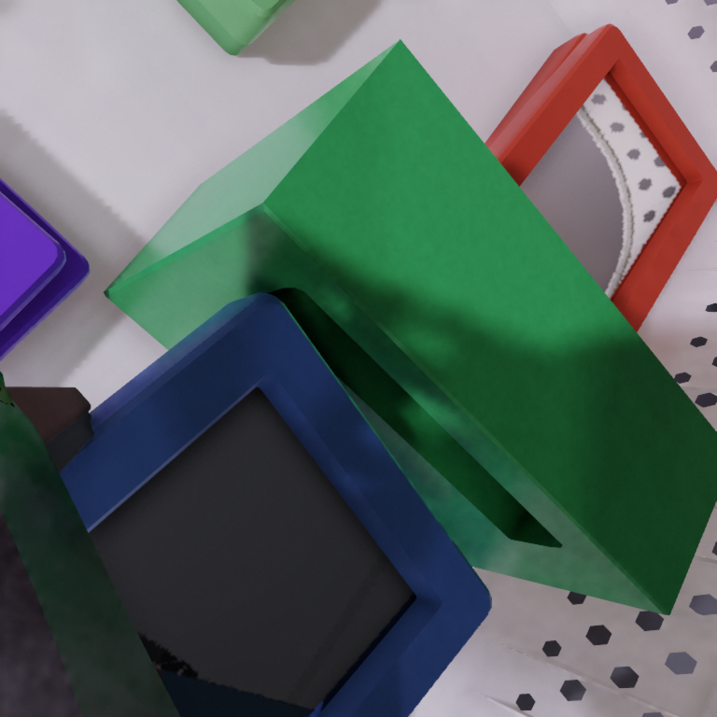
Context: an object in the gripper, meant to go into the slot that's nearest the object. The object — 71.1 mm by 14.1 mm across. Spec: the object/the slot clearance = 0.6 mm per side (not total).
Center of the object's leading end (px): (376, 452)
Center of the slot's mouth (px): (418, 430)
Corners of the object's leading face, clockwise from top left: (242, 295), (277, 283), (504, 602), (455, 586)
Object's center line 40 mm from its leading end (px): (205, 627)
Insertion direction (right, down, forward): [0.52, -0.76, 0.39]
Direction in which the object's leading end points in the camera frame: [0.66, -0.61, 0.43]
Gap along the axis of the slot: 7 mm
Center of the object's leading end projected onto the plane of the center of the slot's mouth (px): (397, 419)
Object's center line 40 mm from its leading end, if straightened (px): (244, 661)
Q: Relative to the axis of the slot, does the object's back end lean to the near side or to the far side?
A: Near side
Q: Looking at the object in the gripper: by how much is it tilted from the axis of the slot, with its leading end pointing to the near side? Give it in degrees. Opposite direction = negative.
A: -4.5
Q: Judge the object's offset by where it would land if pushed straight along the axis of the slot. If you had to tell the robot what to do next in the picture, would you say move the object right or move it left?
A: I'd say move it right.
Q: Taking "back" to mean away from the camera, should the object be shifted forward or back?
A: forward
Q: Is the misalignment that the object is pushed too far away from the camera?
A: Yes
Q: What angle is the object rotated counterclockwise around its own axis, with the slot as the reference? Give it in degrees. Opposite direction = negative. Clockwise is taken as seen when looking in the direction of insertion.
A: +0.9
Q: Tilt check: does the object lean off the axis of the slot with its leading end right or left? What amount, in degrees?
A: Right, 11.1°
